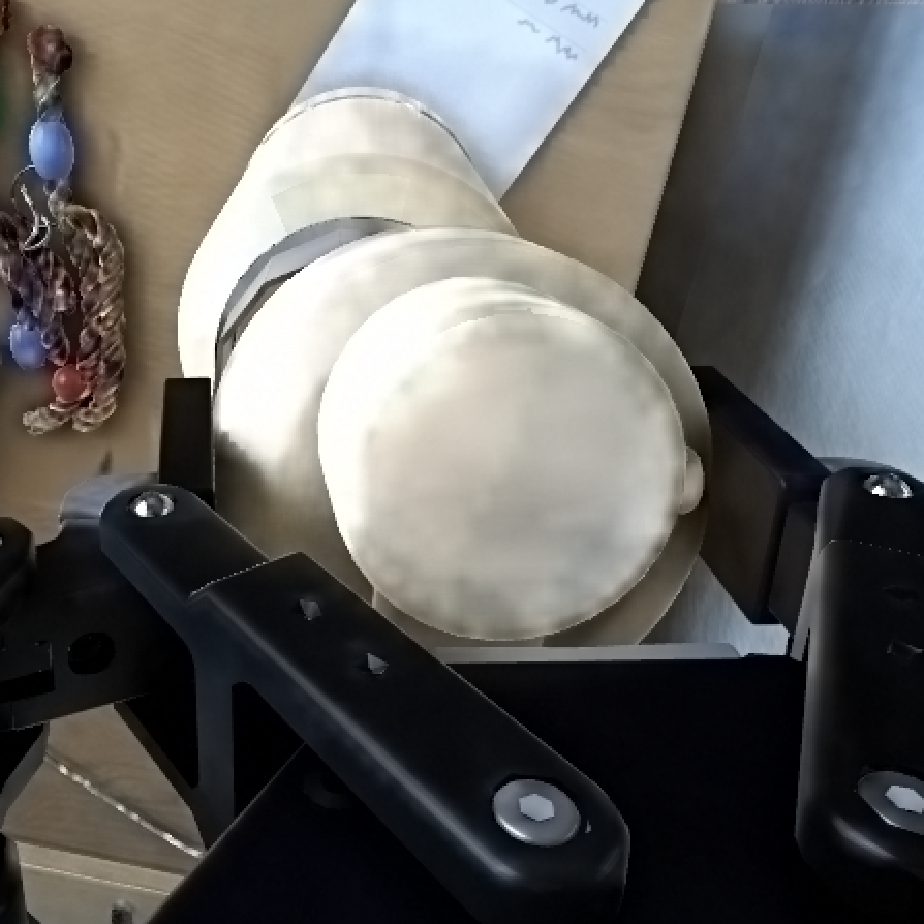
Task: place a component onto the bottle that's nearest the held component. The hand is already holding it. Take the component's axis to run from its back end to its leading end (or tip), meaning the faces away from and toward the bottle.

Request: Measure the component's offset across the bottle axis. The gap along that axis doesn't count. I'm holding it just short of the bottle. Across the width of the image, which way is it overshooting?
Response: To the right.
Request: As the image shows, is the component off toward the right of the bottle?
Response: Yes
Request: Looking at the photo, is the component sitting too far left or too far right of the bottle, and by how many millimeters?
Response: Too far right, 12 mm
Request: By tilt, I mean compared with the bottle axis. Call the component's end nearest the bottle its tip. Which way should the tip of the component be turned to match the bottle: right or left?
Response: Right
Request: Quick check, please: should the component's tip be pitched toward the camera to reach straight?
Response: Yes
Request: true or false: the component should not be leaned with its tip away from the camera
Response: true
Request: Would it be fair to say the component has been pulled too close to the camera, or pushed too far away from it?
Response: pulled
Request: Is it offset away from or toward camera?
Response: Toward
